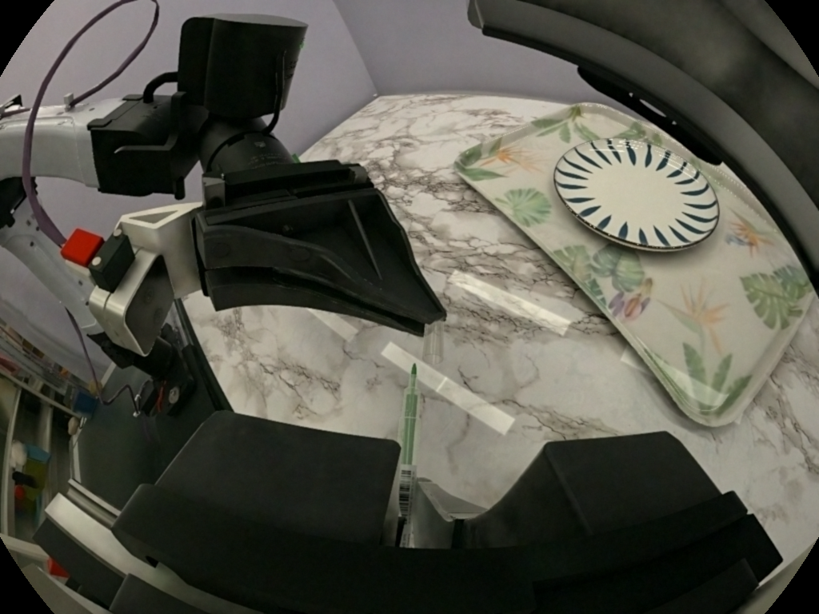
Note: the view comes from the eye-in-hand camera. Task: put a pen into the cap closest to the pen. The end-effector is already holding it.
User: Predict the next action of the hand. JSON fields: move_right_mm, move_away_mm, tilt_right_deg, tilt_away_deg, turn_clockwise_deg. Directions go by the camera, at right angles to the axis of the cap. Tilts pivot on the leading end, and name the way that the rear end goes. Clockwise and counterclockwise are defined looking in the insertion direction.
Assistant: {"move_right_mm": 8.5, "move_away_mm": -0.4, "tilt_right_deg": 0, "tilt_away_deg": -11, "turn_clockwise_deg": 0}
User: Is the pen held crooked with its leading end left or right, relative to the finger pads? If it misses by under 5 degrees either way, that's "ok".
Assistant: ok
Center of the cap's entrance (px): (432, 359)
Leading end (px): (414, 362)
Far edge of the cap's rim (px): (432, 363)
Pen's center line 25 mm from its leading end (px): (410, 414)
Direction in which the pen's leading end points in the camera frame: [0.08, -0.88, 0.46]
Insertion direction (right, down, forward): [0.09, -0.77, 0.63]
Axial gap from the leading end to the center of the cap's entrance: 2.5 mm
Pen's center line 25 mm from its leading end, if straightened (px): (410, 411)
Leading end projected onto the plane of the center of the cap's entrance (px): (415, 358)
